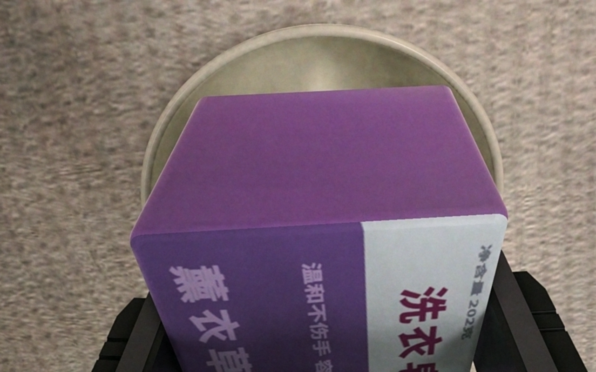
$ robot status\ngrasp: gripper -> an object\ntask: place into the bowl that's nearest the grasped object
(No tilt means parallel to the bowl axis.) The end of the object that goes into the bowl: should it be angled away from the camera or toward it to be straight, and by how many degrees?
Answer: Away from the camera, 12°
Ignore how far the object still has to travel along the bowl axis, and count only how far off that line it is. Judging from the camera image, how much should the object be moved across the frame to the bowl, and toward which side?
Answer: 3 mm toward the left
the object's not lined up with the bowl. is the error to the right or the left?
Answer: to the right
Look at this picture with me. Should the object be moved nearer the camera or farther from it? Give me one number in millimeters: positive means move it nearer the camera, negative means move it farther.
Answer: -17 mm
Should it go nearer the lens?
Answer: No
